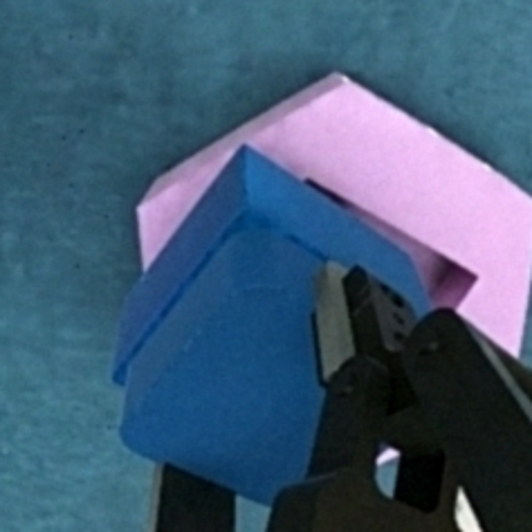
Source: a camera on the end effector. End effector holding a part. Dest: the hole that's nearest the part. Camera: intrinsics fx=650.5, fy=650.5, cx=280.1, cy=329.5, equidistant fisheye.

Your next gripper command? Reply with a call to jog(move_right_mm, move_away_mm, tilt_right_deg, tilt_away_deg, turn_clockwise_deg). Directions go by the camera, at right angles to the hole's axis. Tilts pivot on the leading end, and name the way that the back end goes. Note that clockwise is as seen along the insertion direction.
jog(23.4, 23.0, -2, -12, -8)
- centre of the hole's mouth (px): (343, 312)
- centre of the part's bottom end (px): (267, 277)
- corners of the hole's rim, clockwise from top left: (305, 176), (480, 276), (372, 424), (206, 347)
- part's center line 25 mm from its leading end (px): (271, 327)
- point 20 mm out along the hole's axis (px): (349, 339)
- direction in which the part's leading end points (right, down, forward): [-0.07, -0.63, 0.77]
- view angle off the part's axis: 35 deg
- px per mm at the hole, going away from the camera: 2.6
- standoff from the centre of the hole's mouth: 16 mm
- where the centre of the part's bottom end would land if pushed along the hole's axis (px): (267, 259)
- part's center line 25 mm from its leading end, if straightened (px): (266, 312)
